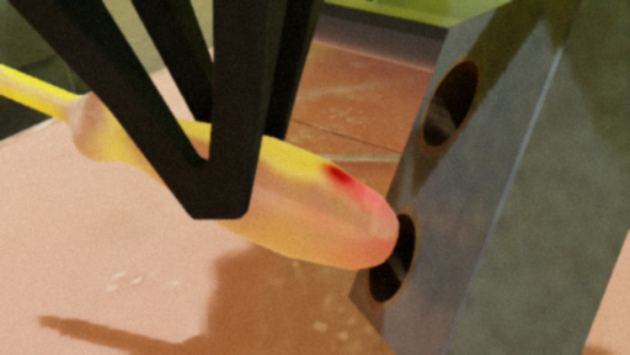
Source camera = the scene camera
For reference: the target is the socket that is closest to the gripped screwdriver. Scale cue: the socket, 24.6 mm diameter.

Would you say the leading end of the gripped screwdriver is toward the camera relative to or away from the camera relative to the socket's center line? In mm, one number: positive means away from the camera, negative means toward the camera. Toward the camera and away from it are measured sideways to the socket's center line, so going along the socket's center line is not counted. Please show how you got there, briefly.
Leading end at (395, 244), socket at (390, 257)
Gap along the axis ≈ 1.0 mm
Pushed straight in, it lands at (398, 245)
Its miss has a component of 3.9 px toward the camera
Scale that way ≈ 1.61 px/mm
Offset = 3.9 / 1.61 = 2.4 mm
Answer: -2.4

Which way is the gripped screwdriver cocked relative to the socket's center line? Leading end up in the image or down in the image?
down

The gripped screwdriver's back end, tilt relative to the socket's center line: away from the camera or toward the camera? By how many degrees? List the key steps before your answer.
If it were straight, the gripped screwdriver would be seen about 65° from end-on
It's seen about 82° from end-on
Its back end leans 82 - 65 = 17° away from the camera, so its leading end points toward the camera
Answer: 17 degrees away

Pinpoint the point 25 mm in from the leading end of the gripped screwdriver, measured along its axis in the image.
(307, 208)

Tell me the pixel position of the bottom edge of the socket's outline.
(376, 301)

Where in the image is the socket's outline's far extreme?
(373, 250)

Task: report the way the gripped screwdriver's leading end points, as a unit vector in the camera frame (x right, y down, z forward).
[0.92, 0.38, -0.06]

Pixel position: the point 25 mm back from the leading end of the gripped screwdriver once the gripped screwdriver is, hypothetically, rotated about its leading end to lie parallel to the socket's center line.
(308, 214)
